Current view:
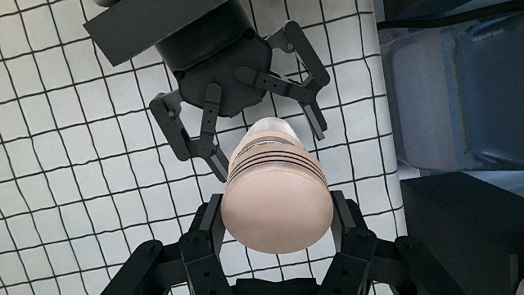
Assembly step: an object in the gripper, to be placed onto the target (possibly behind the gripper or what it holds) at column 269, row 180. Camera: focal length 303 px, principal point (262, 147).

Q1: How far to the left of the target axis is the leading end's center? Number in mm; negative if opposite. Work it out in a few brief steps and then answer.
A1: Leading end at (276, 186), target at (269, 180)
Gap along the axis ≈ 13.1 mm
Pushed straight on, it lands at (276, 180)
Its miss has a component of 6.8 px to the right
Scale that way ≈ 1.48 px/mm
Offset = 6.8 / 1.48 = 4.6 mm
Final answer: -4.6
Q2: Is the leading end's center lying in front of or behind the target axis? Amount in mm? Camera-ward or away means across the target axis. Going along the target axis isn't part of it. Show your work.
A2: Leading end at (276, 186), target at (269, 180)
Gap along the axis ≈ 13.1 mm
Pushed straight on, it lands at (276, 180)
Its miss has a component of 0.4 px away from the viewer
Scale that way ≈ 1.43 px/mm
Offset = 0.4 / 1.43 = 0.3 mm
Final answer: Behind, 0.3 mm
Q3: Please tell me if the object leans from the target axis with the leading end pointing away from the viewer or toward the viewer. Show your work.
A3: Leading end at (276, 186)
20 mm back along its center line: (276, 207)
If it were straight, that would be at (276, 197)
The difference has a component of 11.1 px away from the viewer
At about 1.67 px/mm, that's 11.1 / 1.67 = 6.6 mm
Its back end leans asin(6.6 / 20) = 19° that way, so its leading end points toward the viewer
Final answer: Toward
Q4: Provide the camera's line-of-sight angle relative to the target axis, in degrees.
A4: 16°
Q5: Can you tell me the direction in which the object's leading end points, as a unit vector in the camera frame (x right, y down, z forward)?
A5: [0.04, -0.49, 0.87]
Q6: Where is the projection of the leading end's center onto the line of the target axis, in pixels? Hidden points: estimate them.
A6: (269, 186)
